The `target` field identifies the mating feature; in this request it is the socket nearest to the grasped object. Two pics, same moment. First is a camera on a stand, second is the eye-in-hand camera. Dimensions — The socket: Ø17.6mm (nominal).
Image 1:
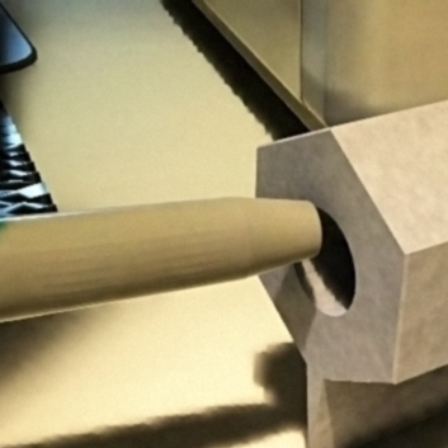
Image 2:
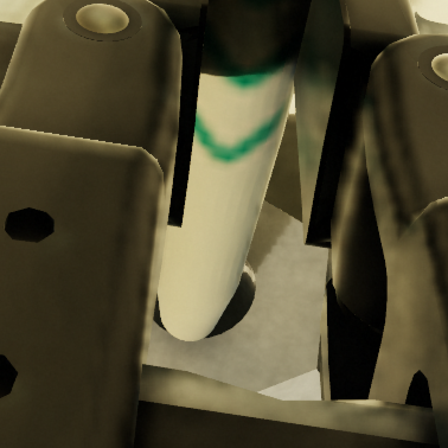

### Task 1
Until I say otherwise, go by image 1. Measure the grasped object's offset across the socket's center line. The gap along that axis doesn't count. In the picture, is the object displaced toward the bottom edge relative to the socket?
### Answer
No
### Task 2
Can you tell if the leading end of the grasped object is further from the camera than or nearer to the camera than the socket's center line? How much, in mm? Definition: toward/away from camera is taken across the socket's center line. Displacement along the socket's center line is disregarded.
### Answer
4 mm nearer
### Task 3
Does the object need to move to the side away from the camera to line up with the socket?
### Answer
Yes
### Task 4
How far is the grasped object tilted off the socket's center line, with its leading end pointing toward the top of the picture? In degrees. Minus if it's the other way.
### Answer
-8
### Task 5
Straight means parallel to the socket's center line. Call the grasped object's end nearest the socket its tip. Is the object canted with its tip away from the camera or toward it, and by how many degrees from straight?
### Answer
Tip toward the camera, 10°
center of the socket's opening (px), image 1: (321, 261)
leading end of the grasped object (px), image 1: (312, 228)
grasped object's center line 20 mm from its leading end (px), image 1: (183, 245)
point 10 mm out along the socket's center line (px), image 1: (267, 278)
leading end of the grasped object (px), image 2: (188, 315)
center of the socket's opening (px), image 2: (199, 287)
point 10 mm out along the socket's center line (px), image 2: (192, 246)
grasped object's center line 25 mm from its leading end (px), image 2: (208, 213)
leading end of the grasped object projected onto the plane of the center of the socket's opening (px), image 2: (190, 324)
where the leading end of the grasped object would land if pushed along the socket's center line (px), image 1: (325, 224)
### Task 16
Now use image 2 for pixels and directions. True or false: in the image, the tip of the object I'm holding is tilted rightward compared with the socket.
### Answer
False
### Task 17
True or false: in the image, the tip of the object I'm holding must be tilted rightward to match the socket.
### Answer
True
